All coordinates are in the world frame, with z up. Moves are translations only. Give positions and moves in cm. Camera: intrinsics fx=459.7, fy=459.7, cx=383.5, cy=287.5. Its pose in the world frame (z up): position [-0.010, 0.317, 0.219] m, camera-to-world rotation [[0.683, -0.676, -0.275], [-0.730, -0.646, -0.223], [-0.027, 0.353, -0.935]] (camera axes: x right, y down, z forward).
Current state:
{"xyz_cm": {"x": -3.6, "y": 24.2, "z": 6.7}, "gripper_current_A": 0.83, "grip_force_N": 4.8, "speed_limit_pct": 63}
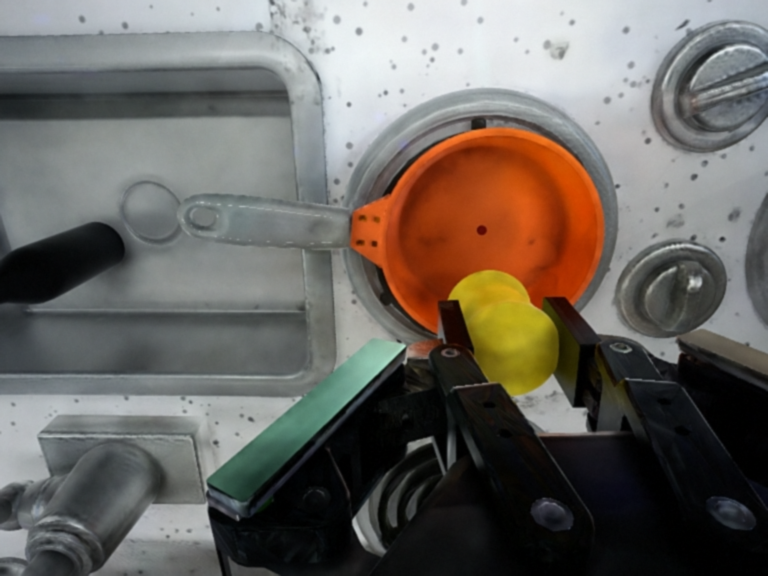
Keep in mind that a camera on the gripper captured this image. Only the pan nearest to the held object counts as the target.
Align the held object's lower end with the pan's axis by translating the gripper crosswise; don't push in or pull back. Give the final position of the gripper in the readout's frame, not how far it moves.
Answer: {"x": -1.7, "y": 26.0, "z": 6.7}
